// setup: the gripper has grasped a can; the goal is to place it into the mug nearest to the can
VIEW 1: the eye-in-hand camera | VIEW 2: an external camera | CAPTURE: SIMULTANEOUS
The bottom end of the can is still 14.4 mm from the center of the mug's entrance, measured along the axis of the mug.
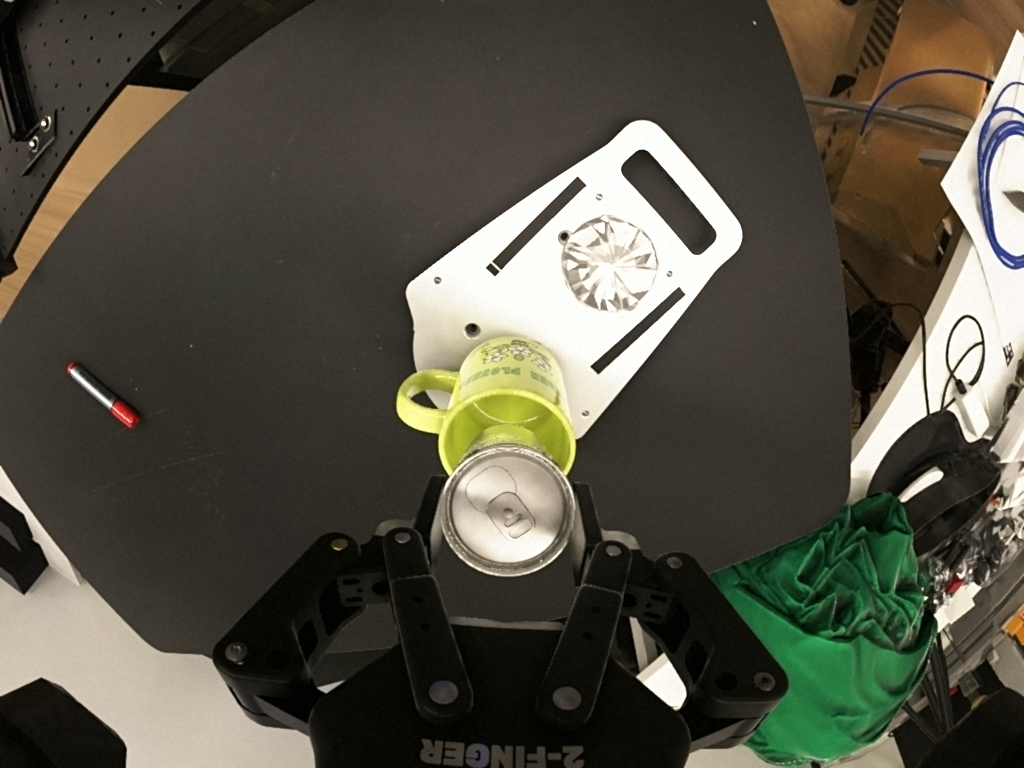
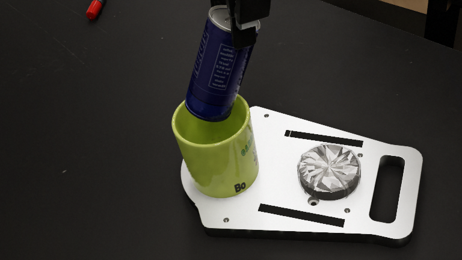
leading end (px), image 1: (506, 465)
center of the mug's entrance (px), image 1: (506, 451)
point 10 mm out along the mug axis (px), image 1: (506, 460)
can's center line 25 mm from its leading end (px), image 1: (507, 472)
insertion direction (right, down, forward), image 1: [0.02, -0.43, 0.90]
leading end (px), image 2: (207, 107)
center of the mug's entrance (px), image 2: (210, 116)
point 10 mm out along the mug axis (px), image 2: (208, 109)
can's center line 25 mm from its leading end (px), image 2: (213, 88)
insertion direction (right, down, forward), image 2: [0.16, 0.66, 0.73]
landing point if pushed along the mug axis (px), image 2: (210, 116)
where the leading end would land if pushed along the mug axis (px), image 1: (507, 451)
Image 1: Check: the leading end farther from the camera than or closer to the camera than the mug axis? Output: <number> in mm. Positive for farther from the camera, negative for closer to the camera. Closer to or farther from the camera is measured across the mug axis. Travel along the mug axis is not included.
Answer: 0.2
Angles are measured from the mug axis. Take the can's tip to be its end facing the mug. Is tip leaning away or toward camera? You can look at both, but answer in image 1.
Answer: away
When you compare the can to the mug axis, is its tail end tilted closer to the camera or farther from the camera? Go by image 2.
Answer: farther
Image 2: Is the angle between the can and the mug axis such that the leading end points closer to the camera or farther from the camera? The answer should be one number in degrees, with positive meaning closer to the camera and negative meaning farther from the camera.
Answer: 4
